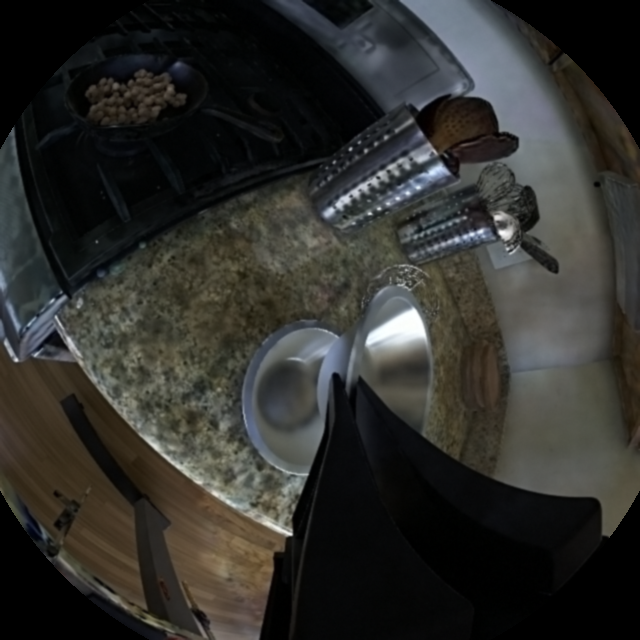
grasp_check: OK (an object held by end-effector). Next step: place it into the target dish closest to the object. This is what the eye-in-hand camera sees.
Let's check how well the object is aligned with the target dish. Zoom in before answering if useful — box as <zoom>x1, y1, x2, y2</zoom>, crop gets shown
<zoom>120, 260, 440, 580</zoom>
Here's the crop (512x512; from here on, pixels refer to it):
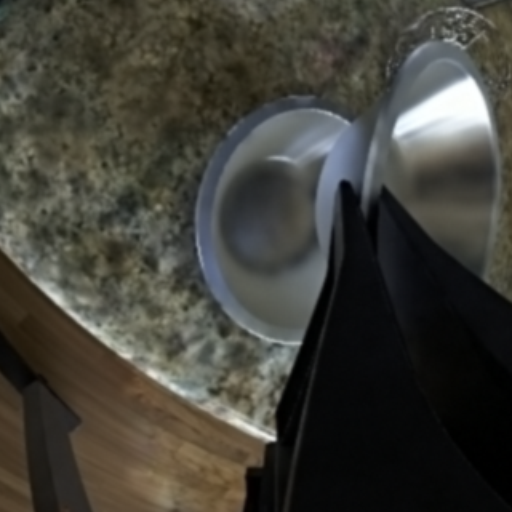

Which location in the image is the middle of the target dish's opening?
(318, 222)

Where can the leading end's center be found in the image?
(364, 200)

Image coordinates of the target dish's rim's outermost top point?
(325, 110)

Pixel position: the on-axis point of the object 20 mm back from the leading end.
(400, 204)

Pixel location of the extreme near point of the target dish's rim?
(211, 214)

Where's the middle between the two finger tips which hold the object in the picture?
(355, 185)

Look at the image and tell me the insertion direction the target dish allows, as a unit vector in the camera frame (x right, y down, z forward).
[-0.63, 0.18, 0.76]

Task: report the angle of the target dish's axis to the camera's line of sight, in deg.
39

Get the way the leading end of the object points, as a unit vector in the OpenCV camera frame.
[-0.76, 0.07, 0.65]

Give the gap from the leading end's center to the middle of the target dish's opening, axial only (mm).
35.0

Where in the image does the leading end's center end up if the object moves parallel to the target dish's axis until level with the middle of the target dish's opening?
(318, 199)

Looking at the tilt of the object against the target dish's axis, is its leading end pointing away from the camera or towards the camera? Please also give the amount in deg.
11° towards

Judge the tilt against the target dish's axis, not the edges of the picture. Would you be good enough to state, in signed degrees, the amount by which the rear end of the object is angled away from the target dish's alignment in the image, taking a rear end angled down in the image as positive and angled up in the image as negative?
+4°

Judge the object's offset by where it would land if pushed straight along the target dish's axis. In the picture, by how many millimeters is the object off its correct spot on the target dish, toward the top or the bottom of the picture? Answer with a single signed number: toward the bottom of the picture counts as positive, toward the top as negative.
-12.5 mm
